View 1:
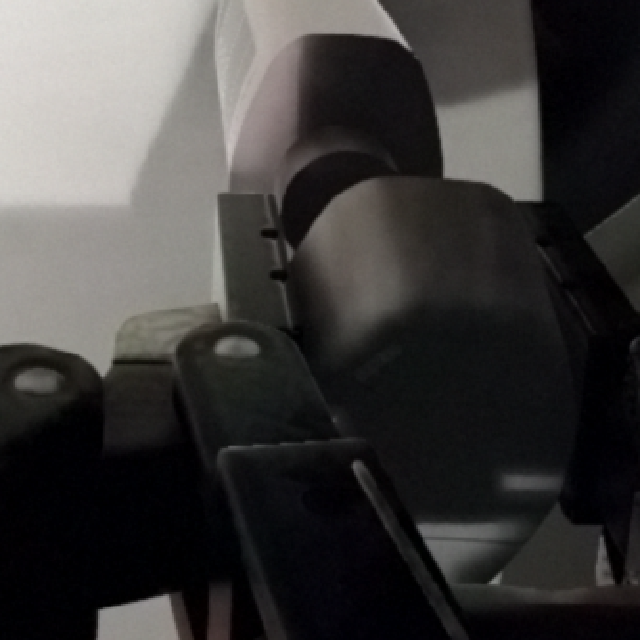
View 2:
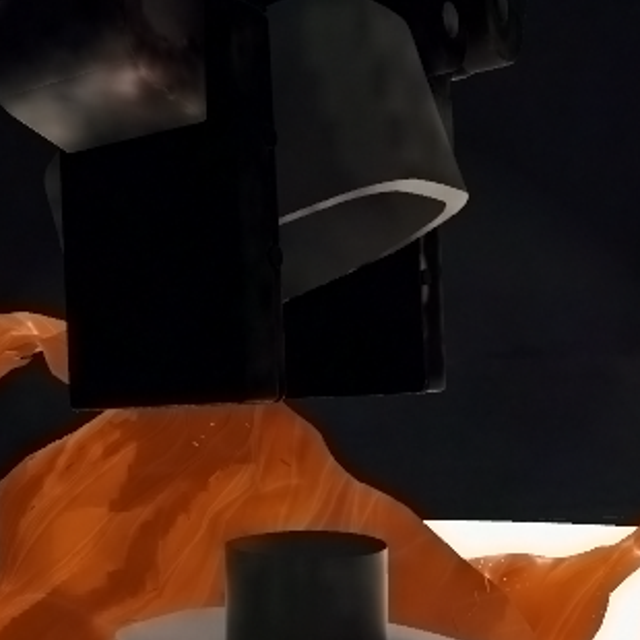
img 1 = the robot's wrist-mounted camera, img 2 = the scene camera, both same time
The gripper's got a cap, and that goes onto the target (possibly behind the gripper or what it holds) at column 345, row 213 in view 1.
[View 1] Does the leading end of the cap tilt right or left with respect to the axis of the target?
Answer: Right
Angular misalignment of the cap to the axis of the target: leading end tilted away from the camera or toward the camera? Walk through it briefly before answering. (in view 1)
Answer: Leading end at (399, 328)
20 mm back along its center line: (426, 467)
If it were straight, that would be at (429, 414)
The difference has a component of 55.5 px away from the camera
At about 8.72 px/mm, that's 55.5 / 8.72 = 6.4 mm
Its tail end leans asin(6.4 / 20) = 19° that way, so its leading end points toward the camera
So: Toward
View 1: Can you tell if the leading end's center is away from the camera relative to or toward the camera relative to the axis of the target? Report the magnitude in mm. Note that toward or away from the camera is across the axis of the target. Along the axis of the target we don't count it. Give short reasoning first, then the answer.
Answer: View 1: leading end at (399, 328), target at (345, 213)
View 2: leading end at (267, 275), target at (305, 541)
Let g be the gap along the axis, d the offset away from view 1's camera, and s the offset to the right in view 1
s ≈ 1.6 mm
In view 1 it looks 14.6 mm out along the axis: 0.37 g + 0.93 d - 0.01 s = 14.6
In view 2 it looks 28.9 mm out along the axis: 0.99 g + 0.03 d - 0.15 s = 28.9
Solving: g = 29.3 mm, d = 4.1 mm
So: Away, 4.1 mm
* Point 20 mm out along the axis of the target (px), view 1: (364, 270)
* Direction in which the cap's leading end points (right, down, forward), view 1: [-0.03, -0.54, 0.84]
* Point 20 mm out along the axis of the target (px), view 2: (306, 361)
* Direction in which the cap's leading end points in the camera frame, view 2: [0.28, 0.94, -0.18]
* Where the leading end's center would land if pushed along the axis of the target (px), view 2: (267, 542)
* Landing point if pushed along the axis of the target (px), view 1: (365, 235)
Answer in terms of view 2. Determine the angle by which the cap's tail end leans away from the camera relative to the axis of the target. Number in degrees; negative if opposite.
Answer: +10
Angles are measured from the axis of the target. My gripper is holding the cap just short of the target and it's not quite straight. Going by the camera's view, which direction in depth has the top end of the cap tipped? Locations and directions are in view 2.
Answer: Away from the camera
